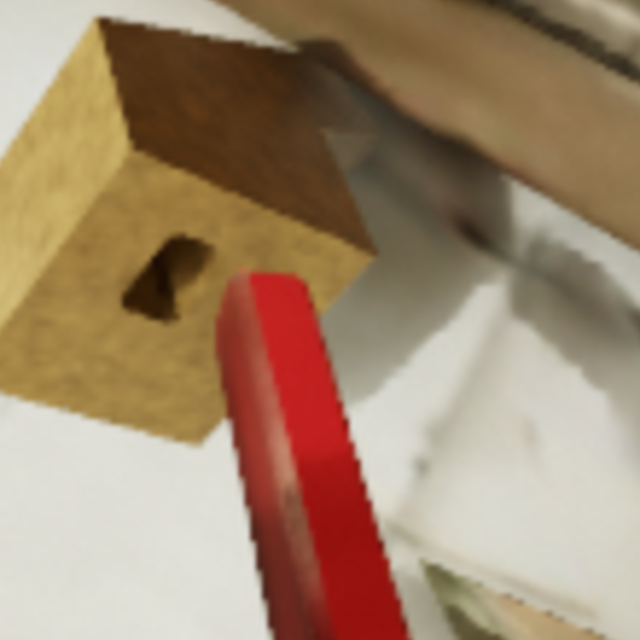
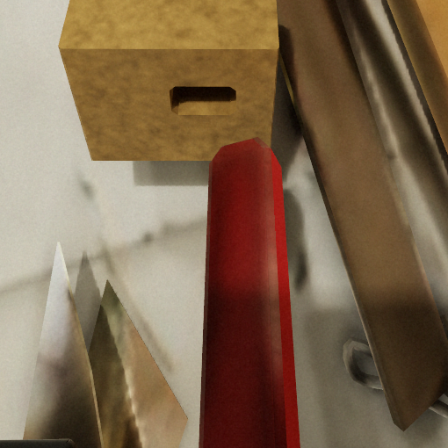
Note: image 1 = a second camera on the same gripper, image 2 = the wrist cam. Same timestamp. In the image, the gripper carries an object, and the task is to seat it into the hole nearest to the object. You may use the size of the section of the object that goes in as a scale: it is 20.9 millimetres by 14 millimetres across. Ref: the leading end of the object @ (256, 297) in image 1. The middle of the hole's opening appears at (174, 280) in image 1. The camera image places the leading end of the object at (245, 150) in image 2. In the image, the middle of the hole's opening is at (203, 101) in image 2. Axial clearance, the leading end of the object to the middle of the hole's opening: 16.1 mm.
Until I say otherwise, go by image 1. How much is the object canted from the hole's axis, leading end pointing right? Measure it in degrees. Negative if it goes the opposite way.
4
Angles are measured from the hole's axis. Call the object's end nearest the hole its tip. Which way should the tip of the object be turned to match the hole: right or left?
Left
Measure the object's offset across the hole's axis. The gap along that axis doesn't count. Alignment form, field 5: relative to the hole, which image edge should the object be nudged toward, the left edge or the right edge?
Left edge
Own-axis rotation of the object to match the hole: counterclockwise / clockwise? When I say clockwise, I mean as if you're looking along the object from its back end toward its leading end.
clockwise
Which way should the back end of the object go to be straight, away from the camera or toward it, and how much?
Away from the camera, 4 degrees.
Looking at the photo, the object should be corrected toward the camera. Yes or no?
No
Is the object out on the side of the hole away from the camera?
No
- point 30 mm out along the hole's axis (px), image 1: (205, 390)
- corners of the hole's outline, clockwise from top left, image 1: (173, 230), (235, 254), (175, 326), (114, 305)
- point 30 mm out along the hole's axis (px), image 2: (200, 177)
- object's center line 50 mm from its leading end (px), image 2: (245, 294)
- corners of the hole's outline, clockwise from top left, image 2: (168, 86), (236, 86), (235, 115), (171, 114)
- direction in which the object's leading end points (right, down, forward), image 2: [0.00, -0.69, 0.72]
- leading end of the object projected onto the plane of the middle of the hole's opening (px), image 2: (244, 111)
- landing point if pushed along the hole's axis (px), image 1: (237, 241)
